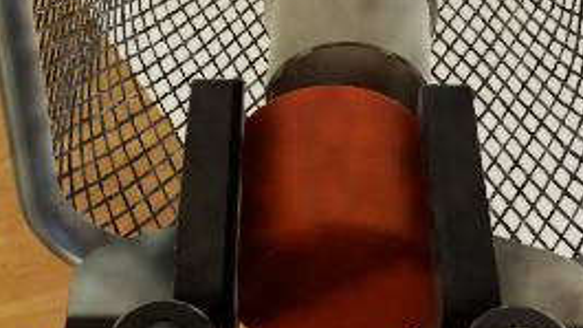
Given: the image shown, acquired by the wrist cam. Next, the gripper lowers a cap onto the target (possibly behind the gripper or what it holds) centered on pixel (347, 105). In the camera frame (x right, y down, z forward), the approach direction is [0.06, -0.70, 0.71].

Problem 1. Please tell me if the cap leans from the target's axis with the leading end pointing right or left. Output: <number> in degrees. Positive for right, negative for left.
-3
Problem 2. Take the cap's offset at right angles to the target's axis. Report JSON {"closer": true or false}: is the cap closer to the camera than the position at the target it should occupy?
{"closer": false}
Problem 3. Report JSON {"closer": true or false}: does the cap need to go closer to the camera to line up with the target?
{"closer": true}
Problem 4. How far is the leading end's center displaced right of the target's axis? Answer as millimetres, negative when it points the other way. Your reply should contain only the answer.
-2.0
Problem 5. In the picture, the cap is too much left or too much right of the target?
Too much left
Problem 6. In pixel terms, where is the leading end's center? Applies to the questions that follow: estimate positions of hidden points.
(330, 156)
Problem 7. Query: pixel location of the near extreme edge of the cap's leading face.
(333, 83)
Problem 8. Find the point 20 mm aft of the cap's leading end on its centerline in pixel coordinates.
(334, 271)
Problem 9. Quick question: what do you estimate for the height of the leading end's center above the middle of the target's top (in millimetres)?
9.4 mm
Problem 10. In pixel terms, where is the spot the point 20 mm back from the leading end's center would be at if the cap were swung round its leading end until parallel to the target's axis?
(325, 271)
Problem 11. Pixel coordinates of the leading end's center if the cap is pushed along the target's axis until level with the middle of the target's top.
(333, 109)
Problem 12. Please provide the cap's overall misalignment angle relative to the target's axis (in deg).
3°
